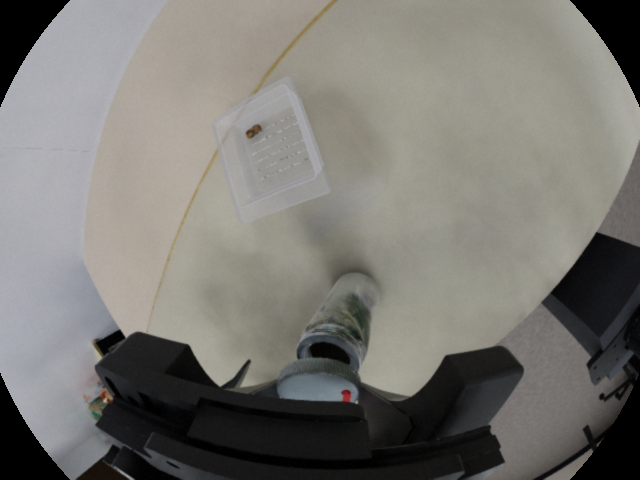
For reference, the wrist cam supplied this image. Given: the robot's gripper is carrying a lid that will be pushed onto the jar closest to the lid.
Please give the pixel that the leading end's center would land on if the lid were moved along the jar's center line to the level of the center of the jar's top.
[326, 366]
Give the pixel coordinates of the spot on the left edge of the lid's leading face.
[278, 373]
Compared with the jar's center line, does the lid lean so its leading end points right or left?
left
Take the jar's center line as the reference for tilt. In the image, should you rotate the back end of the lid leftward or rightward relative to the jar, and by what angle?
Leftward, 17°
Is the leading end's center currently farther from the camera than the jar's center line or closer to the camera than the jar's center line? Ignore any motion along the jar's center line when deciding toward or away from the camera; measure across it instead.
farther
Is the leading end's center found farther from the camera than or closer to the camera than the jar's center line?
farther
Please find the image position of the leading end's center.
[319, 381]
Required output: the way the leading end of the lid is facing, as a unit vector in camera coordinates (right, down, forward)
[0.05, -0.39, 0.92]
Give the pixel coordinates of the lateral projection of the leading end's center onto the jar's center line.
[320, 375]
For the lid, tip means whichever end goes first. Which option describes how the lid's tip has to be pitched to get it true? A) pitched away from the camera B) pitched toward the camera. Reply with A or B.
A
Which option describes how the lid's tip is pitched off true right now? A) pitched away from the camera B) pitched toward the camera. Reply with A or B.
B
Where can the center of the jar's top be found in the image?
[327, 361]
